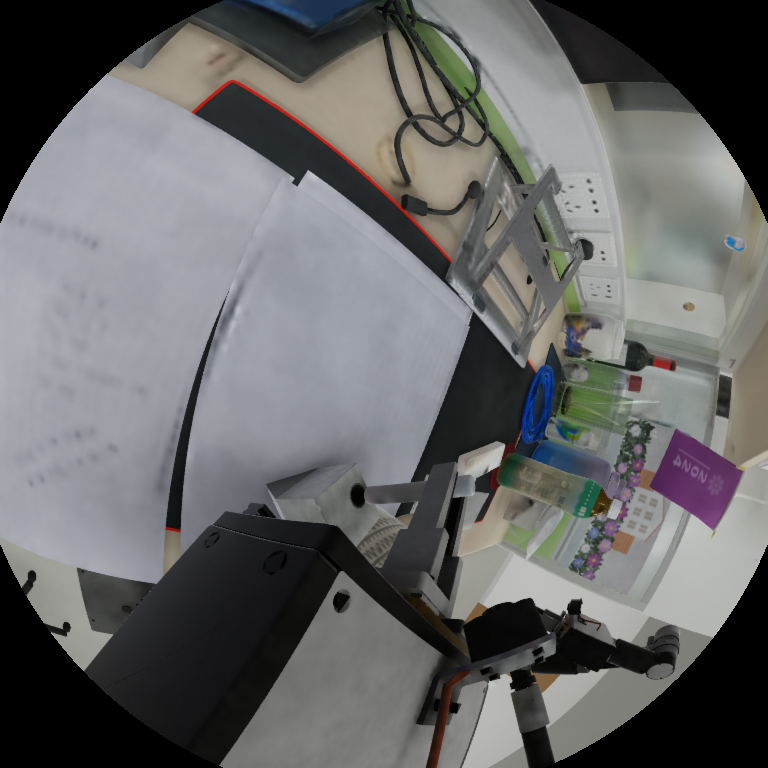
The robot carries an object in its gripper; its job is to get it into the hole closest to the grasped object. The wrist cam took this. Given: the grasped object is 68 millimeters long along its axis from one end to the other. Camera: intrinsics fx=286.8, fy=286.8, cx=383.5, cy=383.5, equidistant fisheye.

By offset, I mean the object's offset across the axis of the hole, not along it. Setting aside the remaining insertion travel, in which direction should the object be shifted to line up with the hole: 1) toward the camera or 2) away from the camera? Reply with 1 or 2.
1
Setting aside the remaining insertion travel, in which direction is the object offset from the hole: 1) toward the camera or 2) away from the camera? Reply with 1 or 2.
2
